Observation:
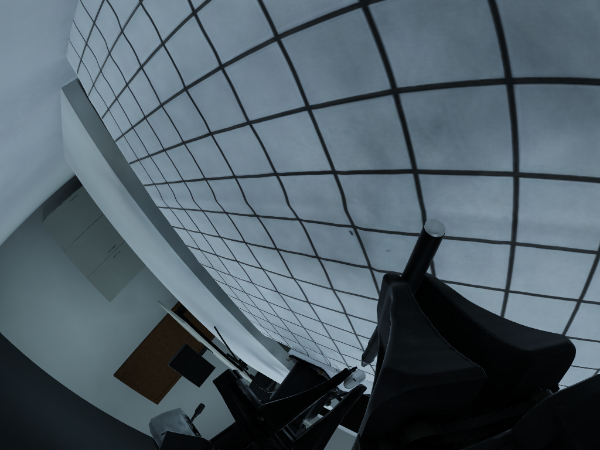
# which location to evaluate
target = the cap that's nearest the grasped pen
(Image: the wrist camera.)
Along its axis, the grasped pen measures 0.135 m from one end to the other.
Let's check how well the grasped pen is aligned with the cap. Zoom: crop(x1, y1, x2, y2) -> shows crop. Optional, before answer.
crop(320, 320, 420, 420)
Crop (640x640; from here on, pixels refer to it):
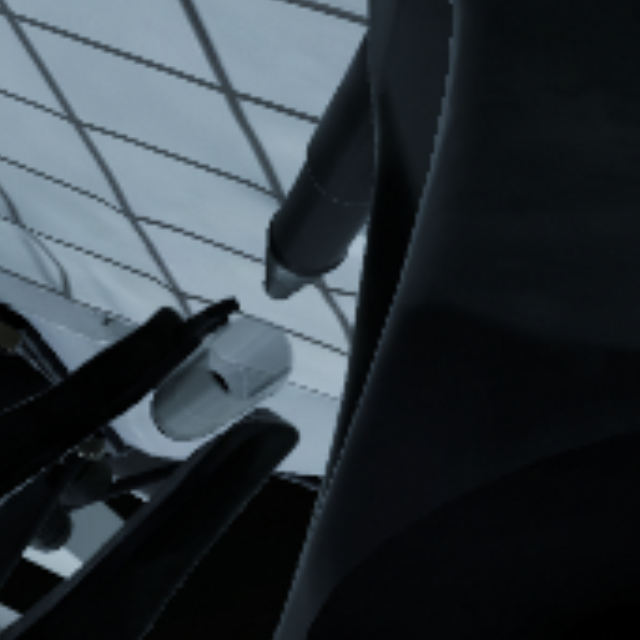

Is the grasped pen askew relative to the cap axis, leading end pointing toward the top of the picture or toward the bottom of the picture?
Down

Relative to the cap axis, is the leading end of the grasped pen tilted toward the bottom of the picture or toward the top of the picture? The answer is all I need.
Down

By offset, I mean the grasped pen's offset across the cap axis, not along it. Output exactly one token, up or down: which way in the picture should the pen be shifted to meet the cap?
down

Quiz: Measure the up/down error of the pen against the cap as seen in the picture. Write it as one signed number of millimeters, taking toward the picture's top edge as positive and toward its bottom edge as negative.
+7.3 mm

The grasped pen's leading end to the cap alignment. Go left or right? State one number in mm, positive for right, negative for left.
-2.8

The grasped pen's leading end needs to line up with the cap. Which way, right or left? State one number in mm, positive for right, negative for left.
-2.8

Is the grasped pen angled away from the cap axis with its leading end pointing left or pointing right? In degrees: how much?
0°

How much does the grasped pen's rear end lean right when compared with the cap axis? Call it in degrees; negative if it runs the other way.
0

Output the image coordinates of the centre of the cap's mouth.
(249, 358)

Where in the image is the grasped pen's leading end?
(279, 286)

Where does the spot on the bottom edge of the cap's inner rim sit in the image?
(252, 398)

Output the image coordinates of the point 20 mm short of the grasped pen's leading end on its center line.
(317, 222)

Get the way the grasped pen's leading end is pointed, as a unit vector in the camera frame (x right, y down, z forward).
[-0.01, 0.71, 0.70]

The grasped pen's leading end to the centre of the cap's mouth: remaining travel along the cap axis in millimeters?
Hard to tell when looking along the axis: roughly 0 to 21 mm. A side view would settle it.

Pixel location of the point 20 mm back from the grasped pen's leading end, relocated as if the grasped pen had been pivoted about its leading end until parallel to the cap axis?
(321, 247)

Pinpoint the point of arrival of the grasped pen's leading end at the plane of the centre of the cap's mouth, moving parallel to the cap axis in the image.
(270, 294)

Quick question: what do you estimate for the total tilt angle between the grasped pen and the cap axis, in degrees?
7
